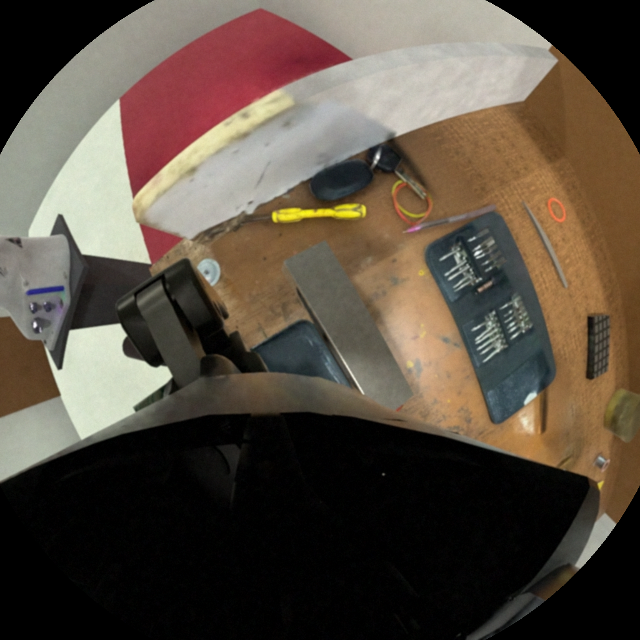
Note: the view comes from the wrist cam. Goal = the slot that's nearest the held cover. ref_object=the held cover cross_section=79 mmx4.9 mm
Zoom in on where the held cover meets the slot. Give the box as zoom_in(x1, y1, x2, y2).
zoom_in(220, 240, 460, 480)
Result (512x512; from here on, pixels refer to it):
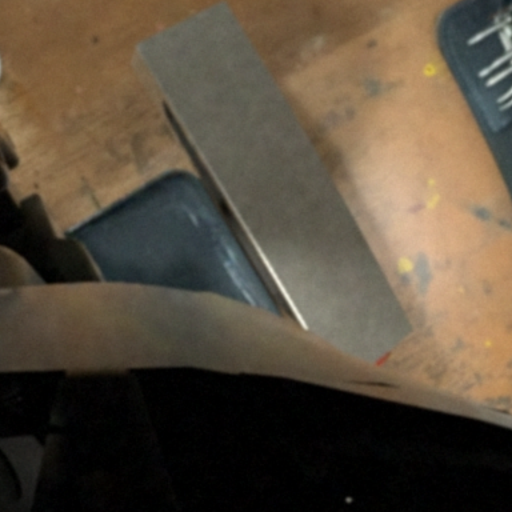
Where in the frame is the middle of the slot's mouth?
[228, 214]
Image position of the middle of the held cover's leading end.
[249, 264]
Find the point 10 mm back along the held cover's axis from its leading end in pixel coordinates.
[223, 281]
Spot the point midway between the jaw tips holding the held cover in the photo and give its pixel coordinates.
[98, 351]
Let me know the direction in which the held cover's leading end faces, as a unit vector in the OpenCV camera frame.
[0.83, -0.51, 0.25]
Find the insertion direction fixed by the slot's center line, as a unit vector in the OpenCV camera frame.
[0.82, -0.51, 0.25]
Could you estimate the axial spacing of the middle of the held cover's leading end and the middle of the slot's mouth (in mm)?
3.6 mm
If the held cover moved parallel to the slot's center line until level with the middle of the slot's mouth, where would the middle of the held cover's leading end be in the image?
[258, 258]
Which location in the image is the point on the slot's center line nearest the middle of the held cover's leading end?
[219, 220]
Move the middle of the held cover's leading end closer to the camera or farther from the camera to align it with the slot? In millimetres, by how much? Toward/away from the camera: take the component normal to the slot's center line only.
Farther, 1.3 mm
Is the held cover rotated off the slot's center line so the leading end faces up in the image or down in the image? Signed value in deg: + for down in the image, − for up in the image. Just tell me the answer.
0
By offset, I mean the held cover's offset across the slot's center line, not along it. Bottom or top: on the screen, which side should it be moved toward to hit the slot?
top
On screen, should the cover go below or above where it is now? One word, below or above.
above
